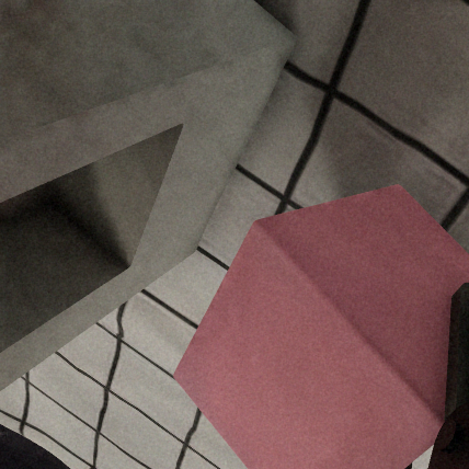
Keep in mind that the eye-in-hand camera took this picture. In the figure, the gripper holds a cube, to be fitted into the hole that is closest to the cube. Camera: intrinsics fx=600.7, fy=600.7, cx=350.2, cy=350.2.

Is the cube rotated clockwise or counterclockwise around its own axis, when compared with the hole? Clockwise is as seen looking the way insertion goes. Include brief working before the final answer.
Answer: Across its leading end, its midline runs from (245, 340) to (337, 195)
Matched to the hole, that would run from (248, 339) to (334, 196)
So it's rolled about 2° clockwise
So: Clockwise

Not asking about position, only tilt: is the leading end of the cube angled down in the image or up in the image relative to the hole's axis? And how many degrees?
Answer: Up, 10°

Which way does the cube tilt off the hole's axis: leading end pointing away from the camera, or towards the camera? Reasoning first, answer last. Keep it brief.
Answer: If it were straight, the cube would be seen about 83° from end-on
It's seen about 71° from end-on
Its back end leans 83 - 71 = 12° towards the camera, so its leading end points away from the camera
So: Away
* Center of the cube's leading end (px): (286, 276)
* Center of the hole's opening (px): (80, 244)
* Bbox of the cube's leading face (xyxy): [168, 179, 400, 376]
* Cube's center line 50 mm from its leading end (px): (429, 439)
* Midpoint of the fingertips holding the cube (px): (425, 391)
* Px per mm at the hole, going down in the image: 4.4
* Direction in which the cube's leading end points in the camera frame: [-0.65, -0.74, 0.17]
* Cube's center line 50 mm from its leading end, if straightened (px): (449, 411)
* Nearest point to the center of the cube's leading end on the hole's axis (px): (218, 357)
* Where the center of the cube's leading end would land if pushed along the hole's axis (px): (149, 163)
